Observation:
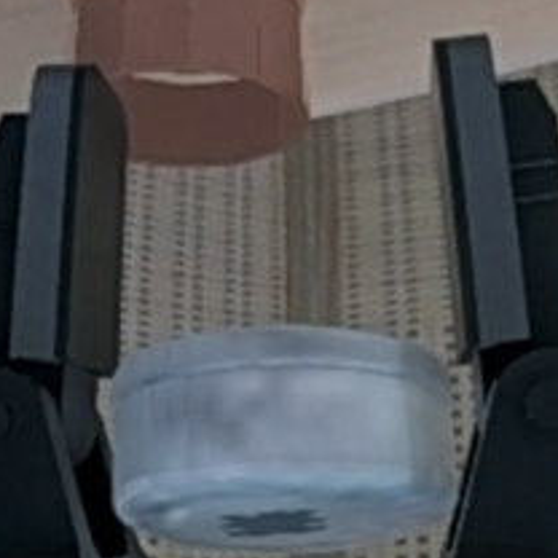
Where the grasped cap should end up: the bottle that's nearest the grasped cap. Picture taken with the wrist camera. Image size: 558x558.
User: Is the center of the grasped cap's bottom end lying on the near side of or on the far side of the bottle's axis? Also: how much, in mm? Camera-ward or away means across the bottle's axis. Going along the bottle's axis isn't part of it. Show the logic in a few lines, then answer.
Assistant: Leading end at (281, 390), bottle at (185, 123)
Gap along the axis ≈ 38.1 mm
Pushed straight on, it lands at (277, 116)
Its miss has a component of 7.8 px to the near side
Scale that way ≈ 2.97 px/mm
Offset = 7.8 / 2.97 = 2.6 mm
Answer: Near side, 2.6 mm
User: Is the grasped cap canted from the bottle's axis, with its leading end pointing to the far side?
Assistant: Yes
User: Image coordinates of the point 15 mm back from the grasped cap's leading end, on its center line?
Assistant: (282, 504)
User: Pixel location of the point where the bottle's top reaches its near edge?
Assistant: (180, 66)
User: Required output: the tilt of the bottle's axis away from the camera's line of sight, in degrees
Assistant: 66°
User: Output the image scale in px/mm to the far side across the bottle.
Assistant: 2.9
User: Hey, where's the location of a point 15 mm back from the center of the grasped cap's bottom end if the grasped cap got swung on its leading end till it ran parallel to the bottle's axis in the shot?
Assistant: (282, 508)
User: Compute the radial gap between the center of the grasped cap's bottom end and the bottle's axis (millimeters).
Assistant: 12.9 mm
